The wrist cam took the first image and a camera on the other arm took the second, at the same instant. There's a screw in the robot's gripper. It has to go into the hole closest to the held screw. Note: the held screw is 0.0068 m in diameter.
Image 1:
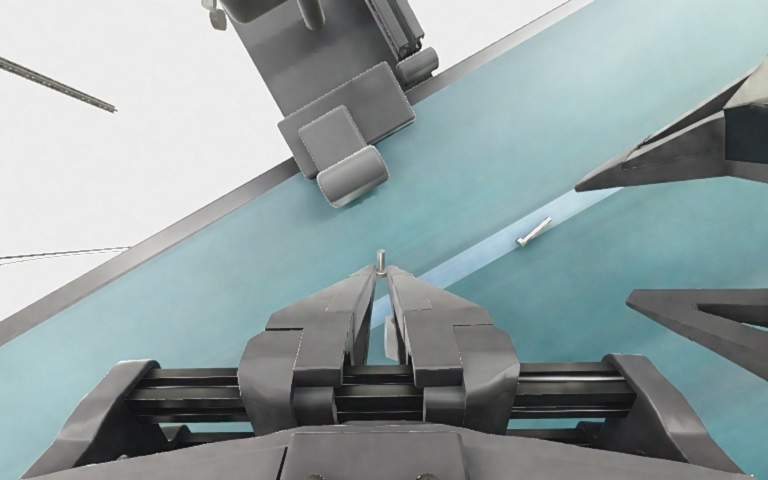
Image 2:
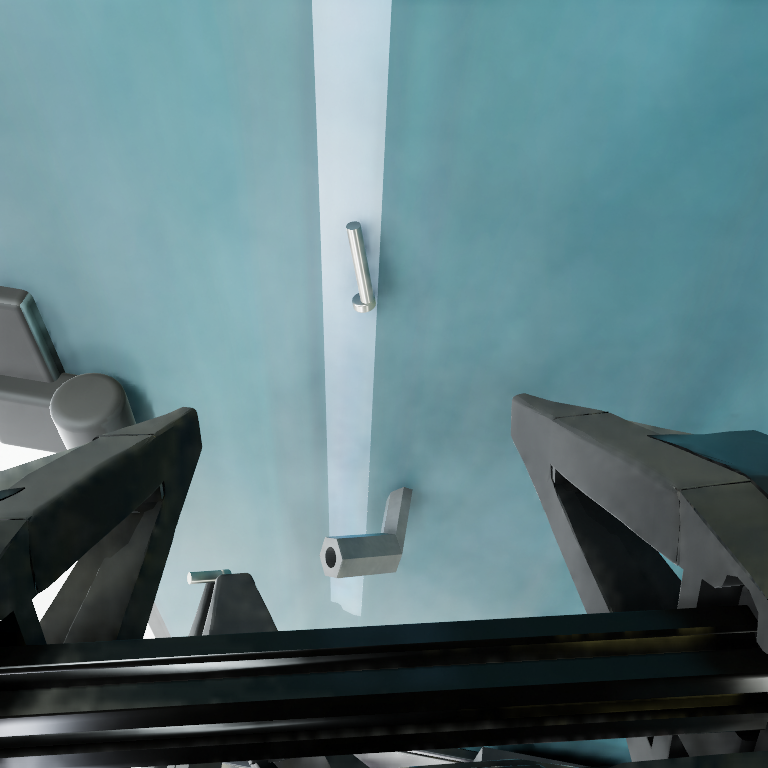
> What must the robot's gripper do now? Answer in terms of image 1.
Shift the screw 10 mm right and 2 mm away from the camera. Then push it straight in.
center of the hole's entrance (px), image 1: (397, 320)
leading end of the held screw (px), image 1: (381, 274)
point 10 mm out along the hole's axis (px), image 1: (397, 308)
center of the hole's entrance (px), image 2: (330, 557)
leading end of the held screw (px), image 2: (229, 579)
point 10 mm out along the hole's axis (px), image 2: (306, 559)
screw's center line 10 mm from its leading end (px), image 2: (201, 581)
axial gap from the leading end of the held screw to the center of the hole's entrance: 36 mm
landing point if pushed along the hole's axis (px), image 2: (319, 570)
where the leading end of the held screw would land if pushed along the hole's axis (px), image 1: (381, 323)
